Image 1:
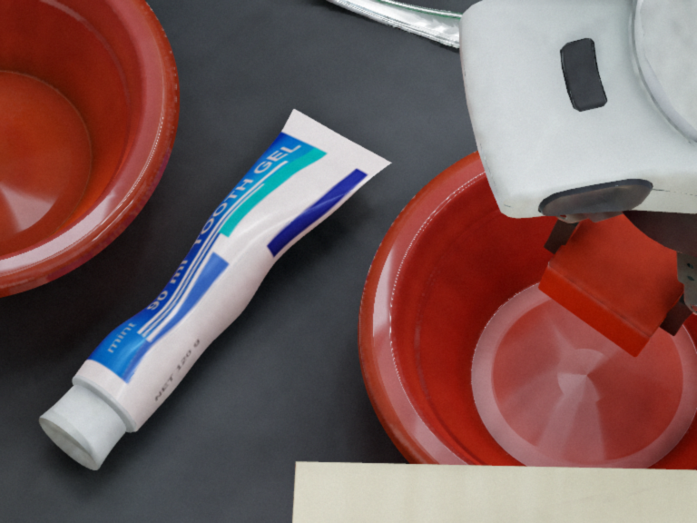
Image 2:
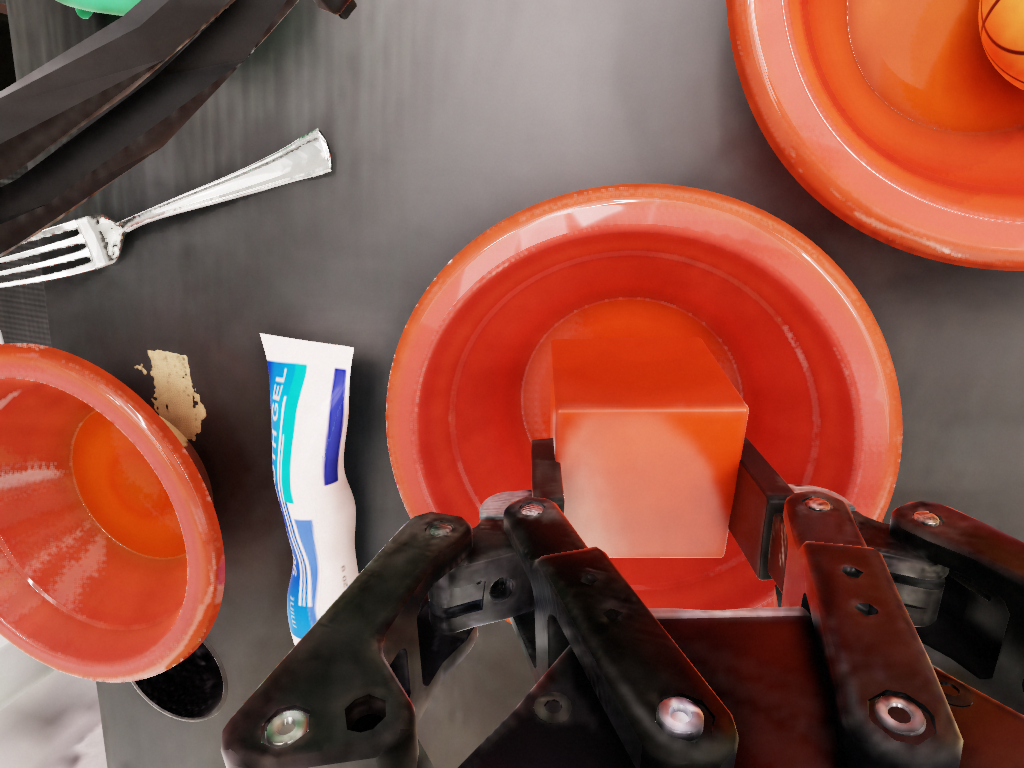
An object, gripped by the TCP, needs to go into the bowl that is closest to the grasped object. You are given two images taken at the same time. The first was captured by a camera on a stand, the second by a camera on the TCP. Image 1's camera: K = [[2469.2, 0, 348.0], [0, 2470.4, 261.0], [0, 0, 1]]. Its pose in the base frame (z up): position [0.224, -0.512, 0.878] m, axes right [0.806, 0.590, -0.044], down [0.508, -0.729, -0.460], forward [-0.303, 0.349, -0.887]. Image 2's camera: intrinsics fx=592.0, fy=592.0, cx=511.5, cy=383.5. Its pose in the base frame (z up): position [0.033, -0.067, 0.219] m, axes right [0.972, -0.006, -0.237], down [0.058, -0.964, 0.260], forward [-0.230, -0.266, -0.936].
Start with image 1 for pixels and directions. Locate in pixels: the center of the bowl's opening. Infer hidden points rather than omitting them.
(590, 322)

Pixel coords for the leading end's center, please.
(620, 275)

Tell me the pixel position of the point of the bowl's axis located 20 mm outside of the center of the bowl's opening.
(592, 298)

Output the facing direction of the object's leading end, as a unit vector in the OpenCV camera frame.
[-0.01, 0.21, 0.98]

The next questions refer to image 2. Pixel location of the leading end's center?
(621, 404)

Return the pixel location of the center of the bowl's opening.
(618, 450)

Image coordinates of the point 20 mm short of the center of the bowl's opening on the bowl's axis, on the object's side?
(614, 473)

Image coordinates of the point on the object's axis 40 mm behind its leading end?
(641, 475)

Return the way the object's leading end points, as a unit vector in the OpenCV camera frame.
[0.03, -0.44, 0.90]

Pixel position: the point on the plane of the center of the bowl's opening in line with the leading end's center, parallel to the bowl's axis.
(623, 396)

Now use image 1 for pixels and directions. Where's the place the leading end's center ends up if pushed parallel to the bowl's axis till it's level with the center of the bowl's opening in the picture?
(619, 285)

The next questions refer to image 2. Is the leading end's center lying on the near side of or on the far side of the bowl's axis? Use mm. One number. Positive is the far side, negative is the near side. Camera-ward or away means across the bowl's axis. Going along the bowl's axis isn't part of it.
-19.5

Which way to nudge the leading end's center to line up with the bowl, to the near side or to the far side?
Far side

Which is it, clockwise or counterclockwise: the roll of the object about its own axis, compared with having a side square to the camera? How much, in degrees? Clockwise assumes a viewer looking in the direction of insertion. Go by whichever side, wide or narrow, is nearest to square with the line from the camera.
Clockwise, 17°

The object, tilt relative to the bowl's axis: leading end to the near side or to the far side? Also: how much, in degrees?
Near side, 9°

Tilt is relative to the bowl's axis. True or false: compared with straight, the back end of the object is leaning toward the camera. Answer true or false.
false

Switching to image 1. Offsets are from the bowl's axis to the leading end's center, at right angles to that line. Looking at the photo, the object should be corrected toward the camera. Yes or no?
Yes

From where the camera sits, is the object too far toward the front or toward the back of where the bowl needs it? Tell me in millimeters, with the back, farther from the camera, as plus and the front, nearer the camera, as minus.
+17.0 mm
